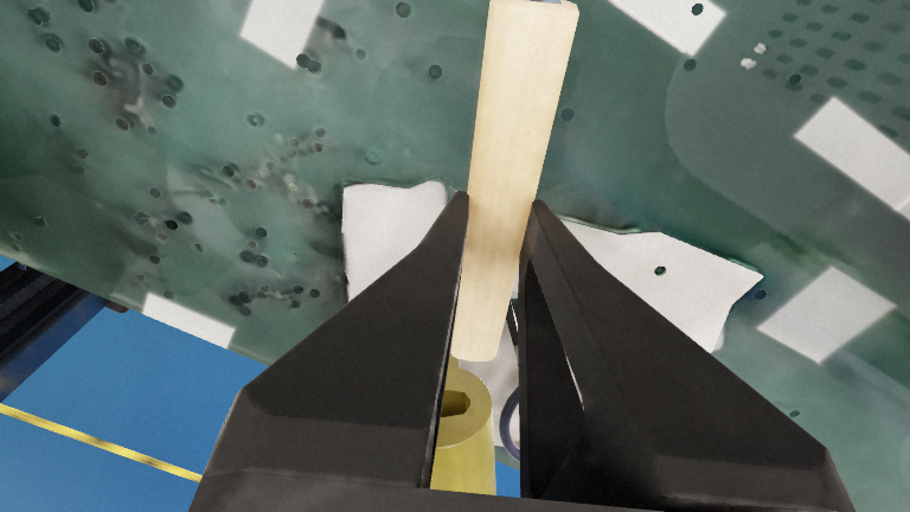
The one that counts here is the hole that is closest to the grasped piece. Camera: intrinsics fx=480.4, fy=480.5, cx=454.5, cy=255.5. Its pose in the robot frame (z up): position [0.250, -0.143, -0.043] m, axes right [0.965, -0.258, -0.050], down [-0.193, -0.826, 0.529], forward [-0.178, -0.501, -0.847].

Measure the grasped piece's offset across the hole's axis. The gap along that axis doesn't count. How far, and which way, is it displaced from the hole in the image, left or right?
11.9 mm right
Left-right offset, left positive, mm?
-11.9 mm
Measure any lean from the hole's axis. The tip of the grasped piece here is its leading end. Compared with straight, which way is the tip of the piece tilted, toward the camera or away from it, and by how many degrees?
Away from the camera, 12.8°
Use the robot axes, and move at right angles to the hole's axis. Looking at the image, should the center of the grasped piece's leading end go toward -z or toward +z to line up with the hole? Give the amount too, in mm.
-z, 1.6 mm
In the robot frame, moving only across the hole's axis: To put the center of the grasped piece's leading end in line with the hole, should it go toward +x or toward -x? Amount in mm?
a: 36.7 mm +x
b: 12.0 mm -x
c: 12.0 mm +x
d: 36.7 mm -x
b
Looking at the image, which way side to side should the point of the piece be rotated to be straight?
Right
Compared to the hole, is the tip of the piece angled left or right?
Left.
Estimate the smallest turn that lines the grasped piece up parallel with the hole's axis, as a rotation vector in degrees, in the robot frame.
[-11, 2, 9]
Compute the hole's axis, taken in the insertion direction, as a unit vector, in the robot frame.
[-0.19, -0.98, 0.00]
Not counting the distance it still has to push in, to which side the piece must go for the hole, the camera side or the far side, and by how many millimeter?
To the far side, 3.1 mm.
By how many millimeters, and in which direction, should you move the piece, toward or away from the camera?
3.1 mm away from the camera
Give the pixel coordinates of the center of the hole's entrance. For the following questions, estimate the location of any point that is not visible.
(440, 403)
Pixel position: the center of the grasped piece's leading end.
(472, 354)
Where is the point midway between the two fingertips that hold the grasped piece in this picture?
(495, 214)
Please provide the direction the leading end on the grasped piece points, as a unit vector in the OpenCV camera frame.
[-0.08, 0.72, 0.69]
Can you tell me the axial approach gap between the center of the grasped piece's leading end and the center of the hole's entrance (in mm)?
24.1 mm
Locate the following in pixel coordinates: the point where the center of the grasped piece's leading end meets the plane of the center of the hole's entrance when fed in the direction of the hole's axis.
(475, 406)
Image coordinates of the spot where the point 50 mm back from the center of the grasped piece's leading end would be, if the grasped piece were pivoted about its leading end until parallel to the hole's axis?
(462, 213)
